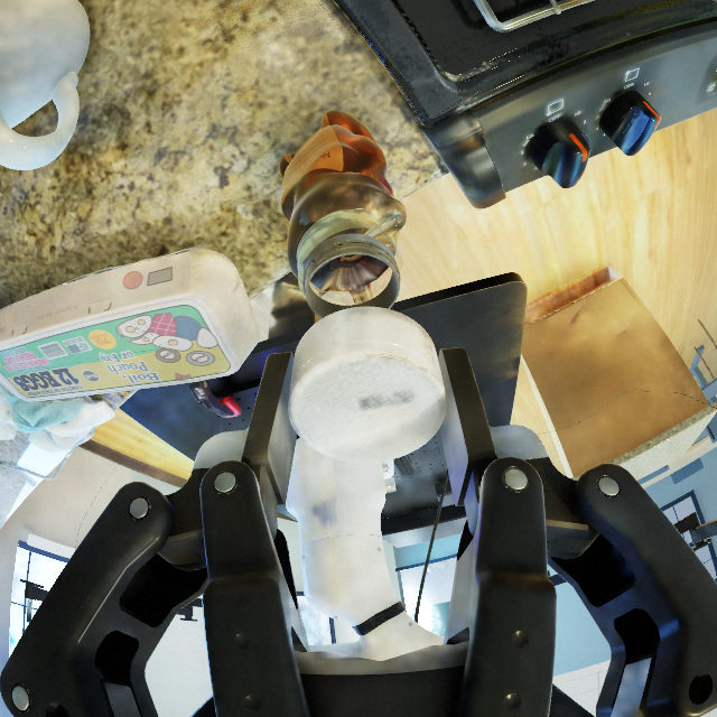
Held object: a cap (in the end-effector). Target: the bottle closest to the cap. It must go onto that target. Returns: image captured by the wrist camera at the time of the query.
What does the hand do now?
Tilt the cap's rear end 4° right and 13° farther from the camera, pivoting on its leading end. Then guide it straight on.
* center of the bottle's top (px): [353, 291]
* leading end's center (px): [365, 368]
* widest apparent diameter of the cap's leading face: 143 px
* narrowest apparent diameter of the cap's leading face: 111 px
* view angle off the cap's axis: 39°
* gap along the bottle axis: 33.5 mm
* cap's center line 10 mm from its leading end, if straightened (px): [370, 397]
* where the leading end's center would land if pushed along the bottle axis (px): [353, 292]
